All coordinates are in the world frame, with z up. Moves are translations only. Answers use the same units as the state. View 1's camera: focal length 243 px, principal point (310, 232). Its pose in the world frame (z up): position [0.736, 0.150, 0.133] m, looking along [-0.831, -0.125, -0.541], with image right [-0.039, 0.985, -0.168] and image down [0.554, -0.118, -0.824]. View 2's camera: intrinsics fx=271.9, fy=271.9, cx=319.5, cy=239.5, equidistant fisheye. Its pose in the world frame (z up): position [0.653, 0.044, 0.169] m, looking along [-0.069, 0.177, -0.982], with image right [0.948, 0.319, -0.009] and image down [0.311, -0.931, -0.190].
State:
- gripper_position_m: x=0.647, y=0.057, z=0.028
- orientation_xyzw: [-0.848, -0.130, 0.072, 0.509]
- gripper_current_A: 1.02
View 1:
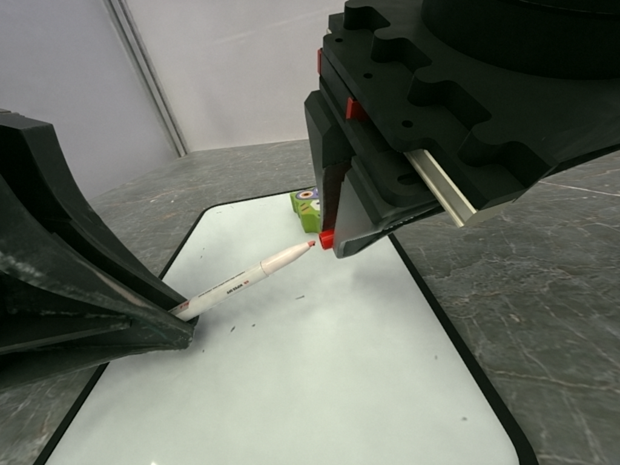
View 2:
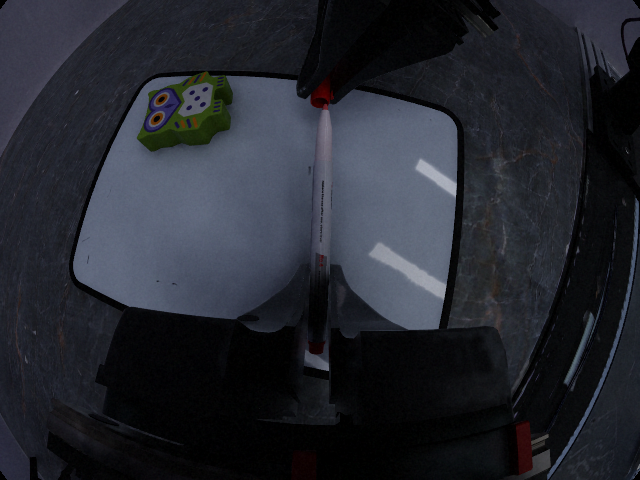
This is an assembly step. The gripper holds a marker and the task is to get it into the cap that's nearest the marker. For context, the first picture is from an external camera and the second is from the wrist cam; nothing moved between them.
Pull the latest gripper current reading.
1.02 A
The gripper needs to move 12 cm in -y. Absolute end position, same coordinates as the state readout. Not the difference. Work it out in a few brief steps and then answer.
Now at x=0.647, y=0.057, z=0.028
Move by x=0.000, y=-0.120, z=0.000
x: 0.647 + 0.000 = 0.647
y: 0.057 - 0.120 = -0.063
z: 0.028 + 0.000 = 0.028
Final answer: x=0.647, y=-0.063, z=0.028
